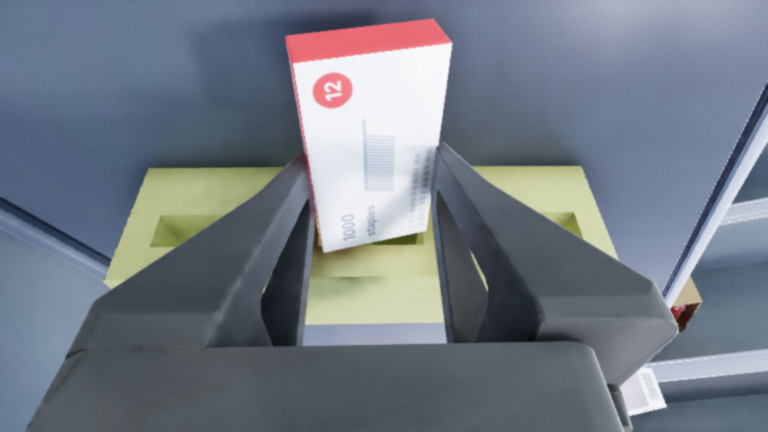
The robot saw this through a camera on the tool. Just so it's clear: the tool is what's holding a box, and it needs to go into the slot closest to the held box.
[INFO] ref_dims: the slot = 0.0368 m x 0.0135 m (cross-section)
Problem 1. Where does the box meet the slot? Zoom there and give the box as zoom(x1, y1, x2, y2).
zoom(220, 30, 540, 350)
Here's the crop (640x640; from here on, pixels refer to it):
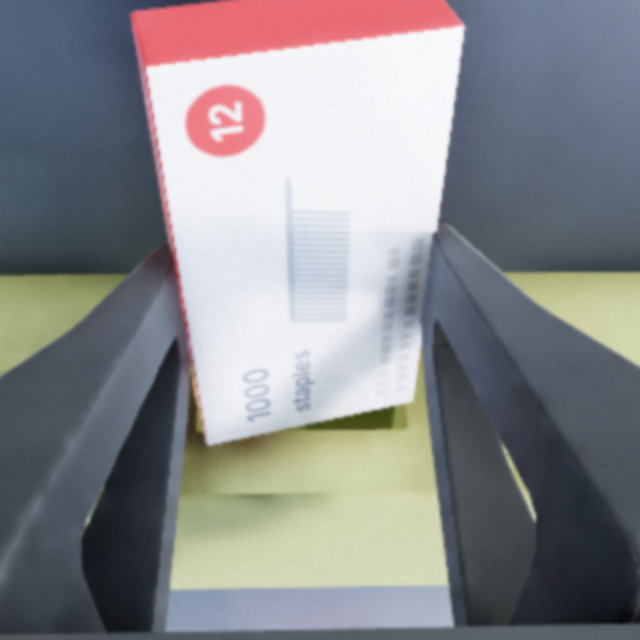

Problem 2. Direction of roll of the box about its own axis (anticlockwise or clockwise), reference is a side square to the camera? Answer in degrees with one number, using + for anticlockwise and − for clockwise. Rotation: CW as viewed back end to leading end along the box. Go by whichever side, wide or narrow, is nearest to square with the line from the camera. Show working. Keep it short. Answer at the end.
Across its leading end, its midline runs from (199, 417) to (402, 375)
Square to the camera, that would run from (198, 397) to (407, 394)
So it's rolled about 14° anticlockwise
=> 14

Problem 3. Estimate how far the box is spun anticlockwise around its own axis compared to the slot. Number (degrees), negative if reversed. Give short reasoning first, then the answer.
Across its leading end, its midline runs from (199, 417) to (402, 375)
Matched to the slot, that would run from (198, 397) to (407, 394)
So it's rolled about 14° anticlockwise
=> 14

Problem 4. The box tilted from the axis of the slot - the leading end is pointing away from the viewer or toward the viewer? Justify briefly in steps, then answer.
If it were straight, the box would be seen about 34° from end-on
It's seen about 39° from end-on
Its back end leans 39 - 34 = 5° away from the viewer, so its leading end points toward the viewer
=> Toward

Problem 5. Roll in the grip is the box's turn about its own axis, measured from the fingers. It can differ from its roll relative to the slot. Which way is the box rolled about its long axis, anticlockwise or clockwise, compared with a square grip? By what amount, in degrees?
Anticlockwise, 14°

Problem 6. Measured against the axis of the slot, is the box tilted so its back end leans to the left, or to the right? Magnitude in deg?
Left, 1°

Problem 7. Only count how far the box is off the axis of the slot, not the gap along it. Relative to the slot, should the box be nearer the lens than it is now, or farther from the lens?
Farther

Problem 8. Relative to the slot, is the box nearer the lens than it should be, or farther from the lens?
Nearer
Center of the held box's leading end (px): (303, 396)
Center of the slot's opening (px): (301, 398)
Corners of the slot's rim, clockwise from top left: (200, 368), (402, 366), (408, 429), (195, 431)
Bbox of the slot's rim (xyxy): [195, 366, 408, 431]
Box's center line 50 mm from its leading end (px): (299, 148)
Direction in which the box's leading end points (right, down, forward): [-0.01, 0.66, 0.75]
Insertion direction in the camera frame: [-0.02, 0.58, 0.81]
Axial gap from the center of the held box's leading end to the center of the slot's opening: 3.6 mm
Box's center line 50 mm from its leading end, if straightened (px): (303, 172)
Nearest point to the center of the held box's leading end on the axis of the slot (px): (301, 386)
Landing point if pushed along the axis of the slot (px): (303, 407)
